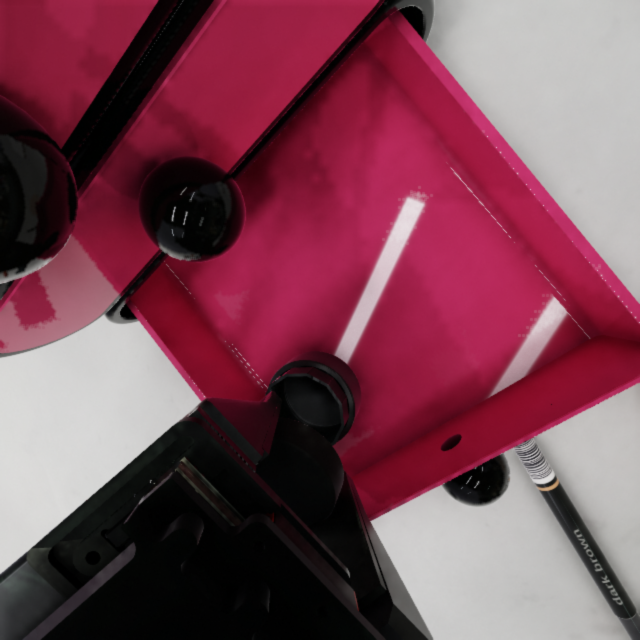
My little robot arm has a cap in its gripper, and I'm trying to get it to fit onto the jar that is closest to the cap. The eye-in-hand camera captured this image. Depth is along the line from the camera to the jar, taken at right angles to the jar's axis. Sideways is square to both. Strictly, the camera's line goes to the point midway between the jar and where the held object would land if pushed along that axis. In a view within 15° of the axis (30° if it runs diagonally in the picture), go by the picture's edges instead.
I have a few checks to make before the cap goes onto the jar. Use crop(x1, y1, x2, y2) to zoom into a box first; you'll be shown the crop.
crop(180, 350, 400, 570)
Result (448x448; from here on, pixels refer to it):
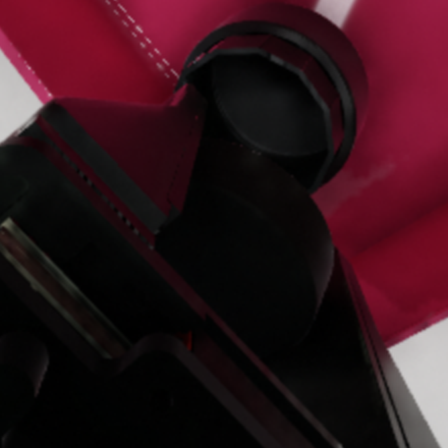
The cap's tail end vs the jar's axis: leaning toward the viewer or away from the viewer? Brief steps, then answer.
Leading end at [227, 226]
10 mm back along its center line: [208, 262]
If it were straight, that would be at [209, 253]
The difference has a component of 8.2 px away from the viewer
At about 4.02 px/mm, that's 8.2 / 4.02 = 2.0 mm
Its tail end leans asin(2.0 / 10) = 12° that way, so its leading end points toward the viewer
=> Away
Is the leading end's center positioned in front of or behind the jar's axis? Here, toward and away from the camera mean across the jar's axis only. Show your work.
Leading end at [227, 226], jar at [248, 130]
Gap along the axis ≈ 18.2 mm
Pushed straight on, it lands at [256, 184]
Its miss has a component of 37.9 px away from the viewer
Scale that way ≈ 3.67 px/mm
Offset = 37.9 / 3.67 = 10.3 mm
=> Behind
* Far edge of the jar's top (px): [205, 191]
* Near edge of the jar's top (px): [294, 65]
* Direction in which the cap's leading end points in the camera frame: [0.33, -0.40, 0.85]
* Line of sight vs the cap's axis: 50°
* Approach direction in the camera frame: [0.29, -0.20, 0.93]
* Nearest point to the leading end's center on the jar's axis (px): [219, 167]
